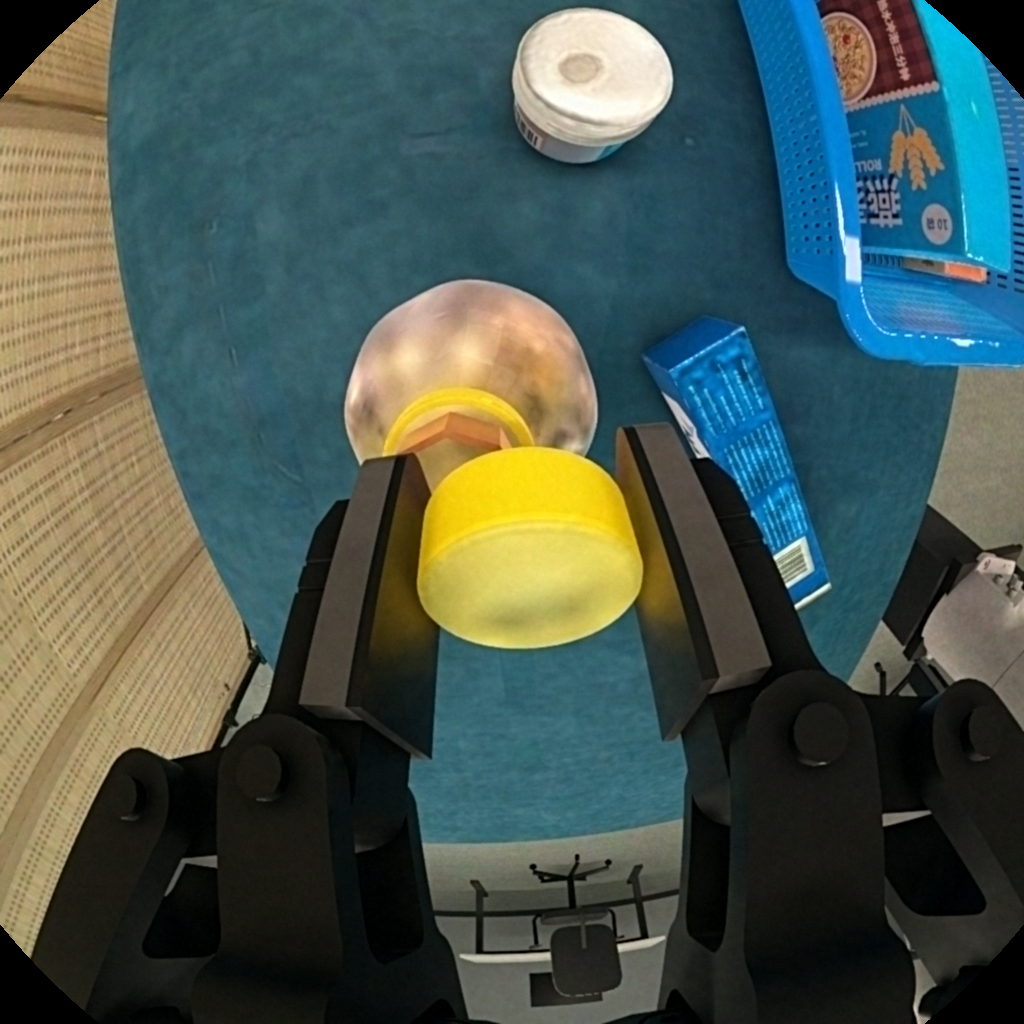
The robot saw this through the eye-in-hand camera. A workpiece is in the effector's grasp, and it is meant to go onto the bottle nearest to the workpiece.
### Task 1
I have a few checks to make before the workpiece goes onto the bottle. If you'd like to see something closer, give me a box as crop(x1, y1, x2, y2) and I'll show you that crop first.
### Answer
crop(250, 300, 770, 820)
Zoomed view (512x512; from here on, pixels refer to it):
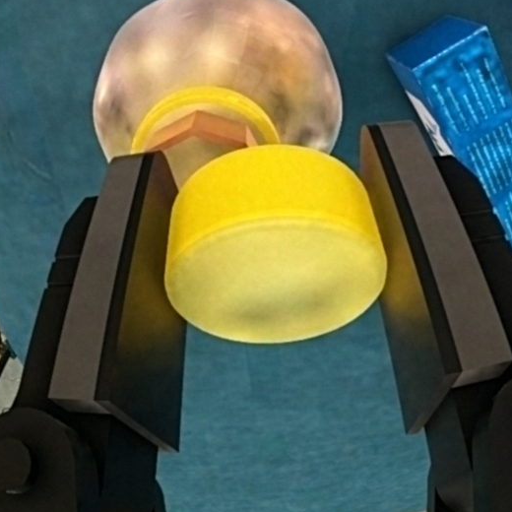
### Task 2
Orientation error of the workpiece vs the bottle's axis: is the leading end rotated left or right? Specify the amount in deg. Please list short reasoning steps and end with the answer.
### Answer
Leading end at (270, 218)
10 mm back along its center line: (275, 273)
If it were straight, that would be at (274, 257)
The difference has a component of 3.0 px right
At about 7.53 px/mm, that's 3.0 / 7.53 = 0.4 mm
Its tail end leans asin(0.4 / 10) = 2° that way, so its leading end points left
Final answer: 2° left
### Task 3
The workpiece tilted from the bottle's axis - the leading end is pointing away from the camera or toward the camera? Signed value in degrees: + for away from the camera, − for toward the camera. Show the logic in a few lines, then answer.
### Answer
Leading end at (270, 218)
10 mm back along its center line: (275, 273)
If it were straight, that would be at (274, 257)
The difference has a component of 17.2 px away from the camera
At about 6.08 px/mm, that's 17.2 / 6.08 = 2.8 mm
Its tail end leans asin(2.8 / 10) = 16° that way, so its leading end points toward the camera
Final answer: -16
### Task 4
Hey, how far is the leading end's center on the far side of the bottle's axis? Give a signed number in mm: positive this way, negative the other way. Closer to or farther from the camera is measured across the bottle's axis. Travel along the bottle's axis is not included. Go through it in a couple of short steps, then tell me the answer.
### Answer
Leading end at (270, 218), bottle at (200, 194)
Gap along the axis ≈ 10.6 mm
Pushed straight on, it lands at (267, 186)
Its miss has a component of 11.0 px toward the camera
Scale that way ≈ 5.23 px/mm
Offset = 11.0 / 5.23 = 2.1 mm
Final answer: -2.1
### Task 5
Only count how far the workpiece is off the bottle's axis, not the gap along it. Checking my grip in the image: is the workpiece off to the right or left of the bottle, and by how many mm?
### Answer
Right, 11.4 mm
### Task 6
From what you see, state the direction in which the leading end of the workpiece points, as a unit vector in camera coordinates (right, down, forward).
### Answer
[-0.05, -0.72, 0.69]
